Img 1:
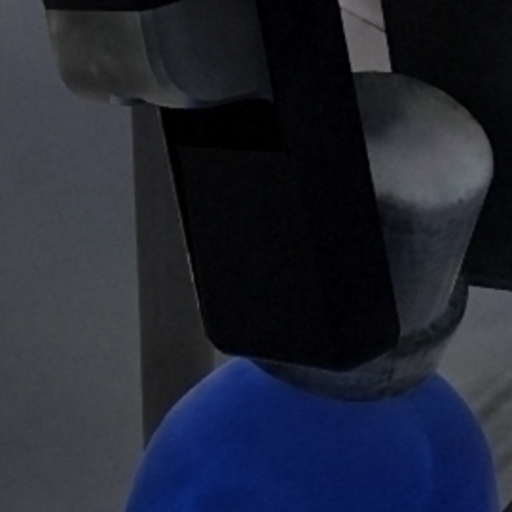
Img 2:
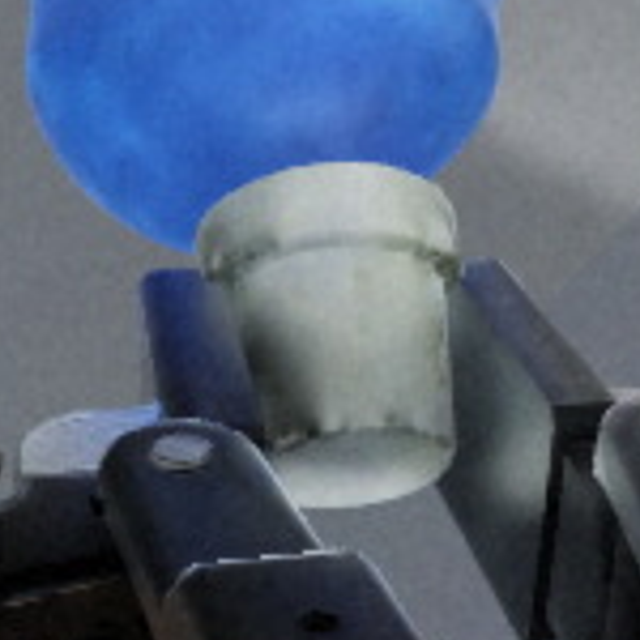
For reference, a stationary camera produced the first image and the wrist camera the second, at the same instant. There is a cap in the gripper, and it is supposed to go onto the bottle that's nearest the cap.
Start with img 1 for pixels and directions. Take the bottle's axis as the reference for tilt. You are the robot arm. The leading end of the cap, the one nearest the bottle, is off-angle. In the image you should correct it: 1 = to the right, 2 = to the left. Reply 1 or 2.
1
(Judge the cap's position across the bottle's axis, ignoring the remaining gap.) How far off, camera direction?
6.9 mm too far from the camera.
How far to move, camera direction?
6.9 mm toward the camera.
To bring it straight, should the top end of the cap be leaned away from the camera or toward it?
Lean it 2 degrees away from the camera.
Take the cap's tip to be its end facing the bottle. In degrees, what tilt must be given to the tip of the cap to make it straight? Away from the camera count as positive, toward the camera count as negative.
-2°
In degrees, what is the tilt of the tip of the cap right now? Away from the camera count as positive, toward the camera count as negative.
+2°
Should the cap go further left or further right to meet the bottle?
left
